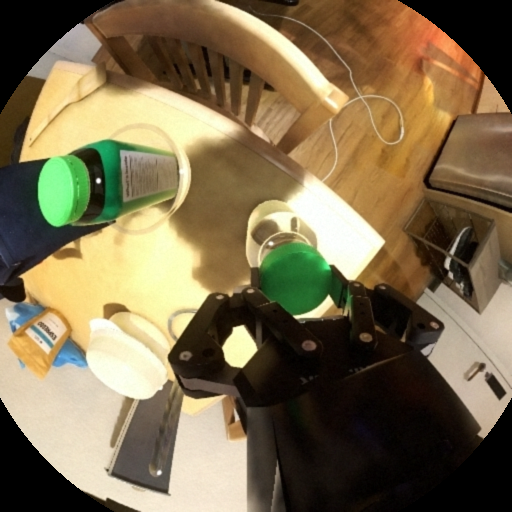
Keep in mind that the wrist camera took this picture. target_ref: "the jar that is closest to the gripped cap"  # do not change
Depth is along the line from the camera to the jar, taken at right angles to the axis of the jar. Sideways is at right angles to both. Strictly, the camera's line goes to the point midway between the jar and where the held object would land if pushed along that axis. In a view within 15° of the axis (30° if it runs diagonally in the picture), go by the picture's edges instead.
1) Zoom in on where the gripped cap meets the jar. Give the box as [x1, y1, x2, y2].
[230, 190, 360, 320]
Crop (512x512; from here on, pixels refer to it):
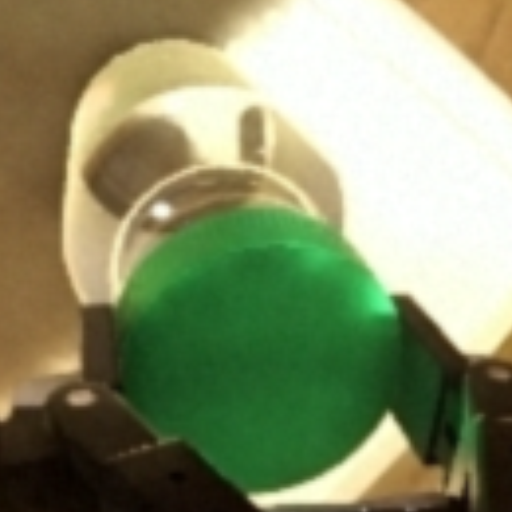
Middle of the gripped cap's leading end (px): (249, 339)
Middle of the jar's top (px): (224, 275)
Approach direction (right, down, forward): [-0.01, -0.39, 0.92]
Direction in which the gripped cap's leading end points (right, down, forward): [-0.03, -0.39, 0.92]
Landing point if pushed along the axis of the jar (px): (229, 286)
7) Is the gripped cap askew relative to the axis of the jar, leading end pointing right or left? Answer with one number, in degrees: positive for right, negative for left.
-1
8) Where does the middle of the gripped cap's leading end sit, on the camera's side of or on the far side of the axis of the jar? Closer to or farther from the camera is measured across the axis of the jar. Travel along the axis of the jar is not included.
Far side
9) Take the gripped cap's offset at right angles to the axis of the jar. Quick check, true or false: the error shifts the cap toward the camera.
False
